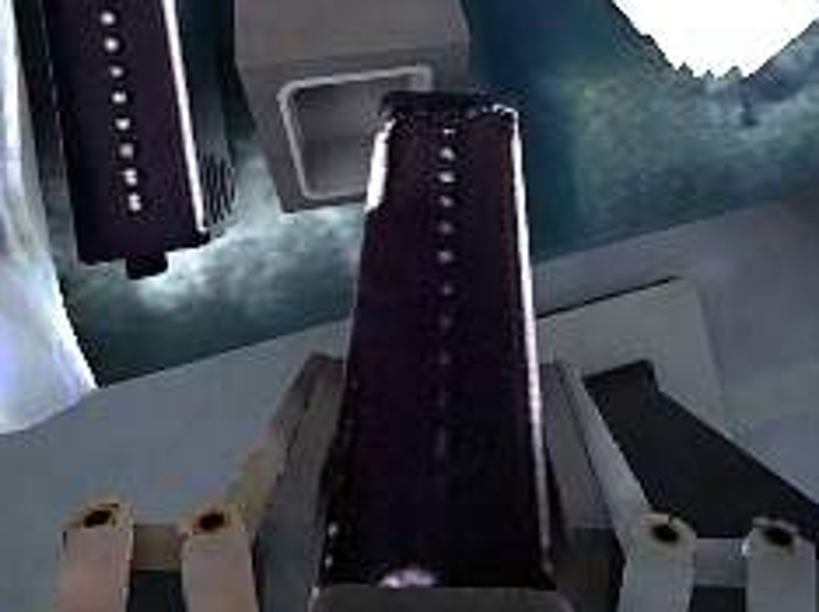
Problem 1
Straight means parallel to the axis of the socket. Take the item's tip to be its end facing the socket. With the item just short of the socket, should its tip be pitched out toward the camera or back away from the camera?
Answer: Out toward the camera
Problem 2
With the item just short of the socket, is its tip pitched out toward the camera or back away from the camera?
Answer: Back away from the camera
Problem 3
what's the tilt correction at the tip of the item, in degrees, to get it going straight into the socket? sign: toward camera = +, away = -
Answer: +11°
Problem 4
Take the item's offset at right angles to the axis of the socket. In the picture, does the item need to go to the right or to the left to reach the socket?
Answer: It needs to go to the left.
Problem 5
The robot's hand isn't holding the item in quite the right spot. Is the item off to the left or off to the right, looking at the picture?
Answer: It's off to the right.
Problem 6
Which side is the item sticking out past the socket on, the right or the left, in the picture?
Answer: right
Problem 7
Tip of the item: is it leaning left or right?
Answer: Right.
